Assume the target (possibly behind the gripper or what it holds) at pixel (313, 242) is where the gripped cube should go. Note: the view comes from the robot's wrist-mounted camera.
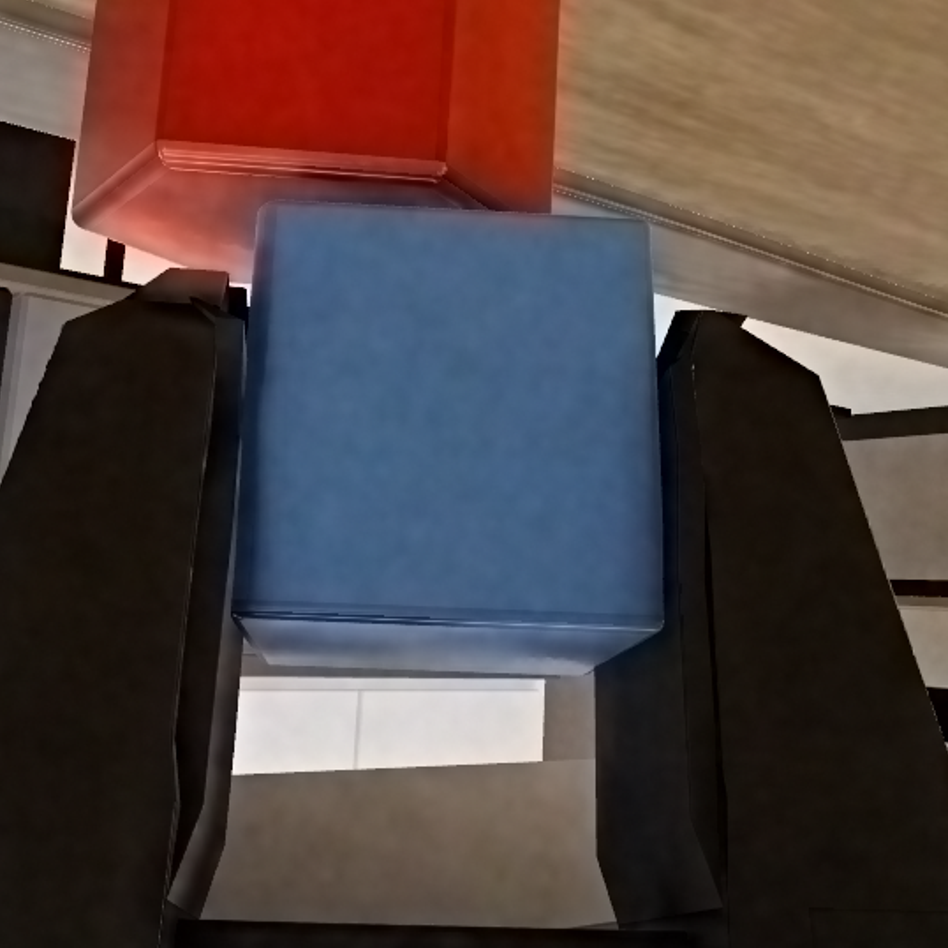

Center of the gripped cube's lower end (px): [443, 286]
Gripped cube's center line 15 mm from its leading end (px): [437, 465]
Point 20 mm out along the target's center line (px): [296, 470]
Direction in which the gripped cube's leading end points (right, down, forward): [0.03, -0.93, 0.36]
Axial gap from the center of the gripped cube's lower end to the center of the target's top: 5 mm
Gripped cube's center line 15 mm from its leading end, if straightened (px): [433, 470]
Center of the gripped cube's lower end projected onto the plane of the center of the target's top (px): [446, 224]
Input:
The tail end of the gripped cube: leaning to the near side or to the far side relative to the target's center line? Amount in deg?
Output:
8 deg to the near side
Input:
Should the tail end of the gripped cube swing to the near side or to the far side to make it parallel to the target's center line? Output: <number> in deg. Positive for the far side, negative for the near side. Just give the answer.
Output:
8
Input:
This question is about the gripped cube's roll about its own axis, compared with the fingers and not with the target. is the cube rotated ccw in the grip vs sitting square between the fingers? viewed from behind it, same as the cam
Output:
yes
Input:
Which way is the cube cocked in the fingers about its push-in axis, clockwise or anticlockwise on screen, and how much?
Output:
anticlockwise, 3°
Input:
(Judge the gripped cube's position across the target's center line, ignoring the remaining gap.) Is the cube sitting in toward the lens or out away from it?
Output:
in
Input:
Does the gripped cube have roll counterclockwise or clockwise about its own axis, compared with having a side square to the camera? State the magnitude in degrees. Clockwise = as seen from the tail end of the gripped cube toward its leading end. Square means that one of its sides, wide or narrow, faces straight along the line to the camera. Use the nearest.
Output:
3 deg clockwise
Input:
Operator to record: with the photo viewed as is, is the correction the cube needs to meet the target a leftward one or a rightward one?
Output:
Leftward
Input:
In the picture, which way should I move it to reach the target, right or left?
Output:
left
